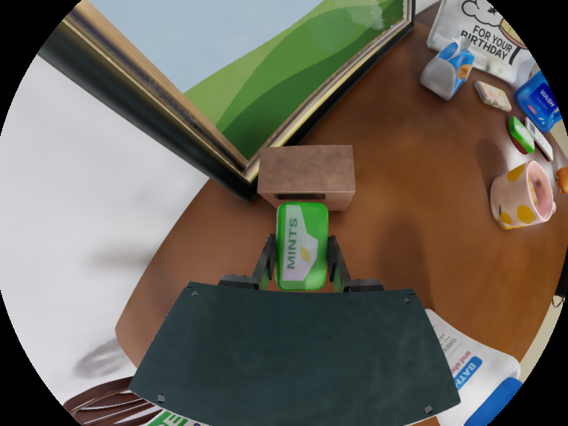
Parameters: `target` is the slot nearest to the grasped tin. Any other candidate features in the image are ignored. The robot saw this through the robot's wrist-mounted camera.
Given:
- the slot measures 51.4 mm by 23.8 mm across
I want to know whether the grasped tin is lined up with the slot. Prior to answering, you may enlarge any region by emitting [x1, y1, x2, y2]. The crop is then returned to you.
[210, 170, 360, 320]
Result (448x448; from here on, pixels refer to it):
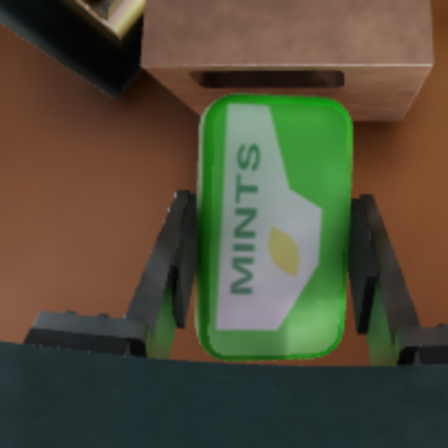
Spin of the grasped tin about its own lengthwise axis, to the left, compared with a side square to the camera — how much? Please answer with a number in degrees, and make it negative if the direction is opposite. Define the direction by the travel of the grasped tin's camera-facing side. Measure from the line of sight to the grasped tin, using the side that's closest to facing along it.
-12
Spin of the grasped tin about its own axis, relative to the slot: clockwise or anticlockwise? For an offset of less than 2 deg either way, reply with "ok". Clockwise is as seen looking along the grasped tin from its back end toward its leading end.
clockwise
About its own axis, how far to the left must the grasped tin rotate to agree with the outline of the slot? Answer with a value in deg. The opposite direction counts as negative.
18
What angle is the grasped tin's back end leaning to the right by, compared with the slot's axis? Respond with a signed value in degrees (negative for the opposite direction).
0
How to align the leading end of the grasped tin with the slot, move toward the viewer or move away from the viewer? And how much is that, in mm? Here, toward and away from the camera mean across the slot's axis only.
Can't tell exactly from this view: somewhere between 7.0 mm toward and 6.0 mm away. I'd look again from closer, or from another side.
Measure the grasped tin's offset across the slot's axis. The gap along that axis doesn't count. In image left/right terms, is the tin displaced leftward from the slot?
No
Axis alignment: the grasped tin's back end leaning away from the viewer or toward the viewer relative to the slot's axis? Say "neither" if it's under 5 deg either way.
away
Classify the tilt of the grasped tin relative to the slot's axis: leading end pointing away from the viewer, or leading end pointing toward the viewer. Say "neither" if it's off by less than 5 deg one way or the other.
toward
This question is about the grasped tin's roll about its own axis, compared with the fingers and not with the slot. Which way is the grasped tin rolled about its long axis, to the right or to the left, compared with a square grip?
right
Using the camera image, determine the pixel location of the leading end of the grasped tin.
(275, 97)
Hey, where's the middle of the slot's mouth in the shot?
(268, 79)
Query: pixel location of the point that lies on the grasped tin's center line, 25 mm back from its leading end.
(273, 172)
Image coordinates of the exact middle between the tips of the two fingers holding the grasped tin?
(274, 224)
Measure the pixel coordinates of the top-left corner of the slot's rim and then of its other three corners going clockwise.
(185, 71), (344, 70), (343, 87), (201, 88)
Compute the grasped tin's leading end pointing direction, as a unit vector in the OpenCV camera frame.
[0.03, -1.00, 0.04]
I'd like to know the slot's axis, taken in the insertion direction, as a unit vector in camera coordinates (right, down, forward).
[0.04, -0.99, 0.16]
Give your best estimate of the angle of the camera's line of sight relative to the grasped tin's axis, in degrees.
85
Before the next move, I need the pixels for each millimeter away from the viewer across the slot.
0.7
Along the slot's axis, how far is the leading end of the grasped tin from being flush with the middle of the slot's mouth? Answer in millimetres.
6.3 mm
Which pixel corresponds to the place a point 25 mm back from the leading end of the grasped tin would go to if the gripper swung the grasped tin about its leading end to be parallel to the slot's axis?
(274, 171)
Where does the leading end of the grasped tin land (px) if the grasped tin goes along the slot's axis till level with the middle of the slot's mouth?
(276, 78)
